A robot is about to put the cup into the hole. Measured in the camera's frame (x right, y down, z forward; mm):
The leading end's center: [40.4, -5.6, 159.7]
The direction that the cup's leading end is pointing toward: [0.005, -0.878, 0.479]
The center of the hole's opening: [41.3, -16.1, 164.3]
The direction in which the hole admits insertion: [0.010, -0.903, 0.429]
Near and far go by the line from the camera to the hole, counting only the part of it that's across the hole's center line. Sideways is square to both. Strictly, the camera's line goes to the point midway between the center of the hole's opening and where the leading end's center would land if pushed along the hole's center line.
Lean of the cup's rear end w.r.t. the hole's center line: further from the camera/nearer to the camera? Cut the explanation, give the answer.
Nearer
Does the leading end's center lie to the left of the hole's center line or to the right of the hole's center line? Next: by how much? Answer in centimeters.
Left, 0.08 cm
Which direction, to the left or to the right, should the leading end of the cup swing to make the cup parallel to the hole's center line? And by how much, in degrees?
Right, 1.2 deg
